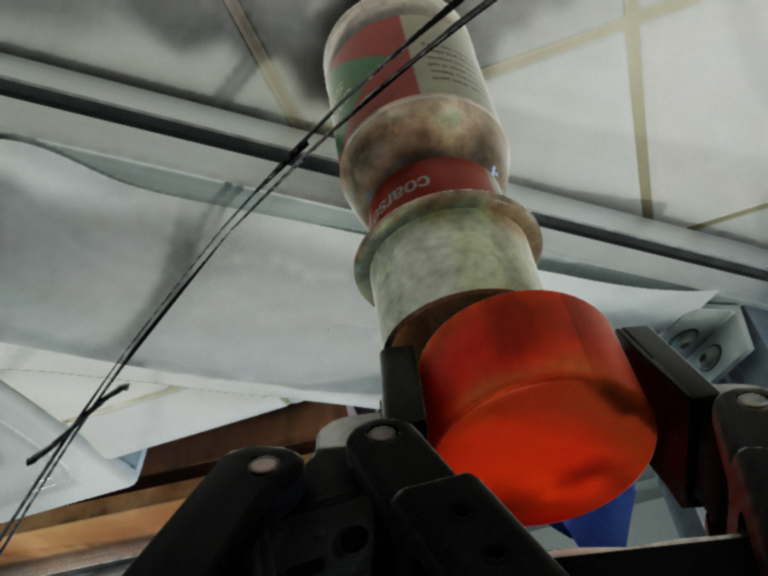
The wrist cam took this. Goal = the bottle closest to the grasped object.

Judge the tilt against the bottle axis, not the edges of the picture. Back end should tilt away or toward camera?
away

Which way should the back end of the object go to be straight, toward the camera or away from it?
Away from the camera, by 13°.

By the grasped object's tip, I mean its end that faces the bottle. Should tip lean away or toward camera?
toward

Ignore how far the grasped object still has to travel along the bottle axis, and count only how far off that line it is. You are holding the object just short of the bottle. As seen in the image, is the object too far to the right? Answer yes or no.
Yes
